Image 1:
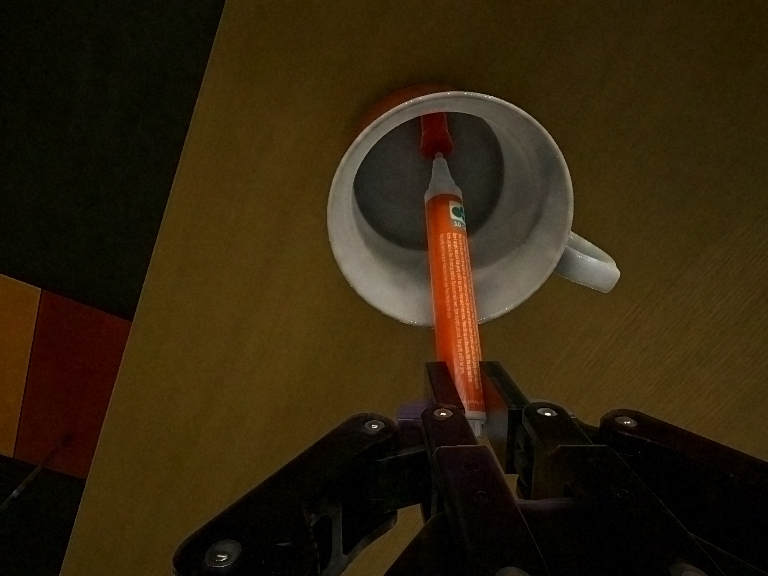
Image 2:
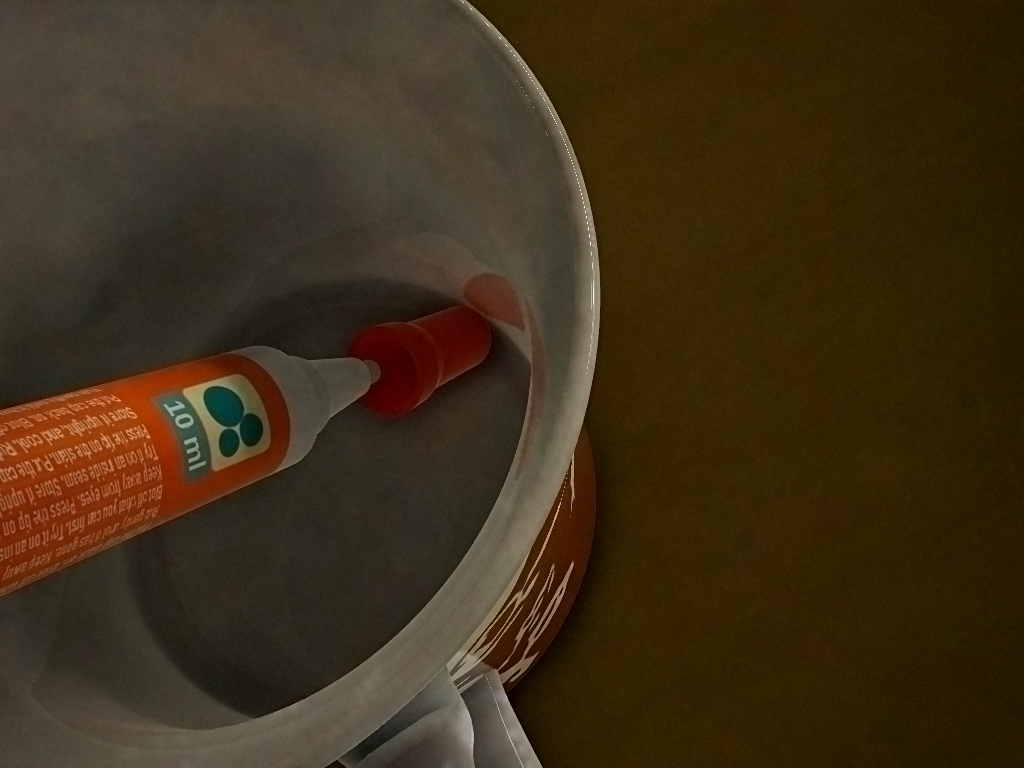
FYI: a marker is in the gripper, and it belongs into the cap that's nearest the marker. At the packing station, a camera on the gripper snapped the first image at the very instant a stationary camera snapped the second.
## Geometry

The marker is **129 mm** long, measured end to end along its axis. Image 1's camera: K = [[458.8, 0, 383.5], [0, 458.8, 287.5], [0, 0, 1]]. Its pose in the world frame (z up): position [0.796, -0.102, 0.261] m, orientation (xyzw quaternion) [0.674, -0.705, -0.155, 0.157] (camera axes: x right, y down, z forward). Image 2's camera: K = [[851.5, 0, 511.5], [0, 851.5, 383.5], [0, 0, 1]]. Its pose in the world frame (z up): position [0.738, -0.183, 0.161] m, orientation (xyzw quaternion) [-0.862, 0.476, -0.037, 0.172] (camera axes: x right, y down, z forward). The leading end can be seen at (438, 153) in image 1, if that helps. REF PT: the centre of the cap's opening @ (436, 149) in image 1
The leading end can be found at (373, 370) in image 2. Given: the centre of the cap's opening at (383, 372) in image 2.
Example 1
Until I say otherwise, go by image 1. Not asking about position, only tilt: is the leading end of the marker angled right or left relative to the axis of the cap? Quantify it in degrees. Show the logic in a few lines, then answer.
Leading end at (438, 153)
50 mm back along its center line: (447, 242)
If it were straight, that would be at (448, 246)
The difference has a component of 0.7 px left
At about 2.38 px/mm, that's 0.7 / 2.38 = 0.3 mm
Its tail end leans asin(0.3 / 50) = 0° that way
Final answer: 0°
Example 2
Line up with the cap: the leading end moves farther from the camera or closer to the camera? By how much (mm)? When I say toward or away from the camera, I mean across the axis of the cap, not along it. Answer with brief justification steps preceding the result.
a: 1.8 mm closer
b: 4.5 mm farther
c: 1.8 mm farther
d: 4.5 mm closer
Image 1: leading end at (438, 153), cap at (436, 149)
Image 2: leading end at (373, 370), cap at (383, 372)
Let g be the gap along the axis, d the offset away from image 1's camera, and s the offset to the right in image 1
s ≈ 0.7 mm
In image 1 it looks 2.2 mm out along the axis: 0.76 g + 0.65 d = 2.2
In image 2 it looks -0.9 mm across the axis (down is positive): 0.75 d + 0.66 s = -0.9
Solving: g = 4.4 mm, d = -1.8 mm
Final answer: c
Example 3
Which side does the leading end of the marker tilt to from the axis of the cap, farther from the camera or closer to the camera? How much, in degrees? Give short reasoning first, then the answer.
If it were straight, the marker would be seen about 50° from end-on
It's seen about 47° from end-on
Its tail end leans 50 - 47 = 3° closer to the camera, so its leading end points farther from the camera
Final answer: 3° farther
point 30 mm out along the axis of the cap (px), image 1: (442, 201)
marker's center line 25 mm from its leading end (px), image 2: (266, 407)
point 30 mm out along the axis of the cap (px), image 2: (257, 430)
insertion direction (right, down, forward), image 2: [0.43, -0.27, 0.86]
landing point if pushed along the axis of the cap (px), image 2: (389, 363)
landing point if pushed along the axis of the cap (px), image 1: (437, 146)
